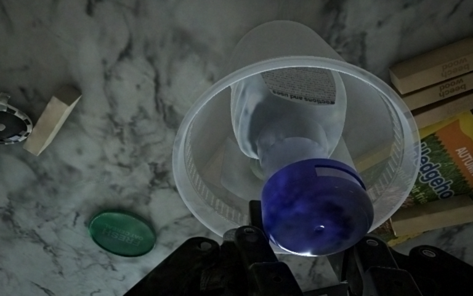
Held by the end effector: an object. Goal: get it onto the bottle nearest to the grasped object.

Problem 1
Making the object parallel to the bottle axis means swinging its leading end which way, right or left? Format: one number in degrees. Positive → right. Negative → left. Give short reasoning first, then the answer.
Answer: Leading end at [311, 196]
10 mm back along its center line: [316, 216]
If it were straight, that would be at [314, 215]
The difference has a component of 1.2 px right
At about 2.77 px/mm, that's 1.2 / 2.77 = 0.4 mm
Its tail end leans asin(0.4 / 10) = 2° that way, so its leading end points left
=> 2
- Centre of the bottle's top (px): [294, 164]
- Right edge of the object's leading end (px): [363, 188]
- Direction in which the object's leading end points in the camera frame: [0.01, -0.61, 0.79]
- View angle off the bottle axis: 38°
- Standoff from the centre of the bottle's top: 22.2 mm
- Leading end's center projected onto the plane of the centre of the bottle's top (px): [305, 162]
